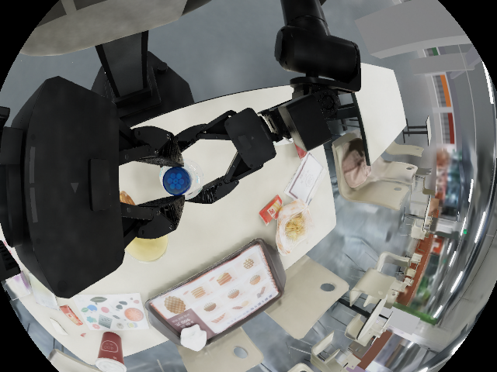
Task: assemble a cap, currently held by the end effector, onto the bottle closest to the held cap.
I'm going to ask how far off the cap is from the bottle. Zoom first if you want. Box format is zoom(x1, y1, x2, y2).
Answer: zoom(140, 140, 240, 240)
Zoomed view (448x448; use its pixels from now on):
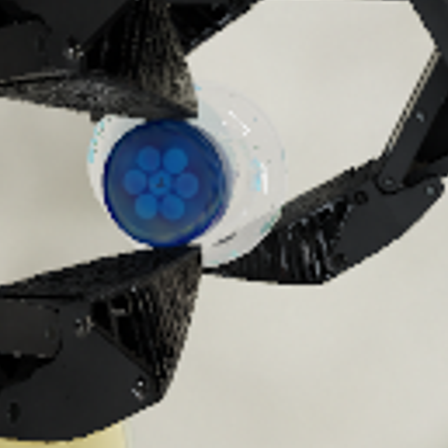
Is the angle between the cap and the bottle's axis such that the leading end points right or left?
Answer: Right
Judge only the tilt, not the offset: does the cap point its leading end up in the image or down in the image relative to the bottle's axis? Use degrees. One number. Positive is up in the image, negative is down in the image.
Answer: -3
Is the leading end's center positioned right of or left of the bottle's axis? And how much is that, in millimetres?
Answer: Left, 13.2 mm
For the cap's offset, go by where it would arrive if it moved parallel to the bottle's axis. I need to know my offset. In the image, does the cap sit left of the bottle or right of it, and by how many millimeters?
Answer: Left of it, 13.2 mm
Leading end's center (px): (173, 182)
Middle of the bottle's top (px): (215, 180)
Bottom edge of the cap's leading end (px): (175, 244)
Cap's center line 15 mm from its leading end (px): (161, 183)
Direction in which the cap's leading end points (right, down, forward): [-0.19, -0.04, 0.98]
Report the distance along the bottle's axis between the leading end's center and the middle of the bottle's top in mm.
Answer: Can't tell exactly from nearly end-on: probably 0 to 16 mm. A look from the side would help.
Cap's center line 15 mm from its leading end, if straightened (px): (181, 186)
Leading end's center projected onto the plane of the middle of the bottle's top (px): (168, 179)
